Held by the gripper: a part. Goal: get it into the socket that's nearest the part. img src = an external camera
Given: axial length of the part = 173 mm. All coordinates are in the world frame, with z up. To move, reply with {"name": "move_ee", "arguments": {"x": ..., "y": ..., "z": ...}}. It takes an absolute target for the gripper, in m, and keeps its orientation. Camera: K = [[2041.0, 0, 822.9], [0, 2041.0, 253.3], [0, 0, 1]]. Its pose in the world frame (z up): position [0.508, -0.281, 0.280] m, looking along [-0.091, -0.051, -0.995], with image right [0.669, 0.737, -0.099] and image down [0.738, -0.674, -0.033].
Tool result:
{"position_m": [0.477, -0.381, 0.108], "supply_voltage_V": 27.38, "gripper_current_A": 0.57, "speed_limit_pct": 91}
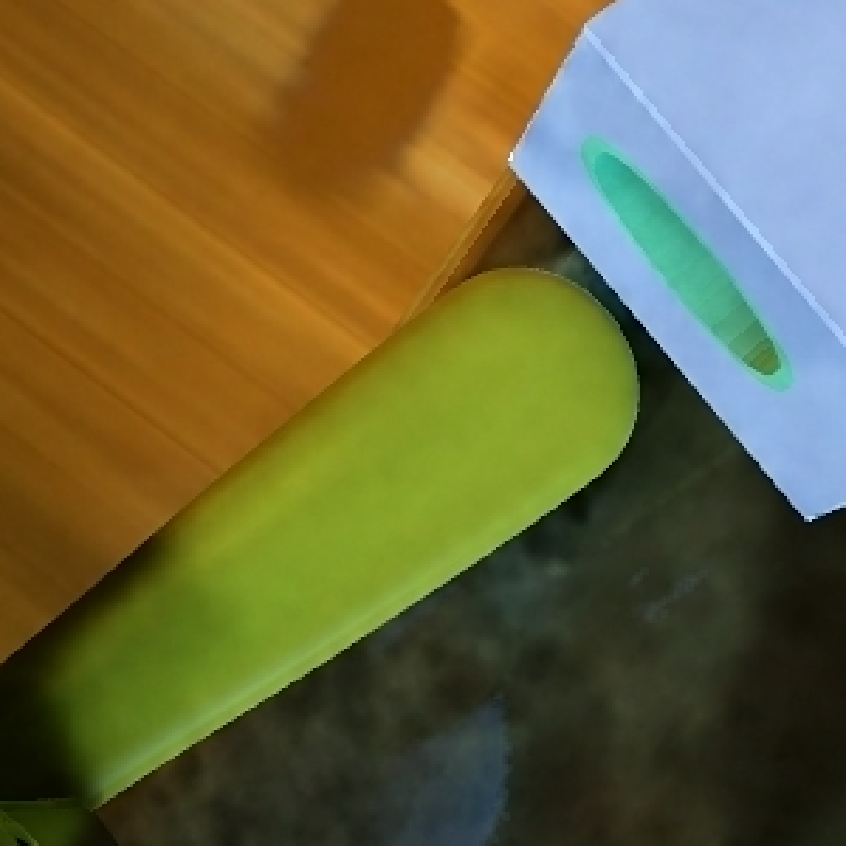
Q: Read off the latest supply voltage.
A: 27.38 V
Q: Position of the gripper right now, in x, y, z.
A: [0.477, -0.381, 0.108]
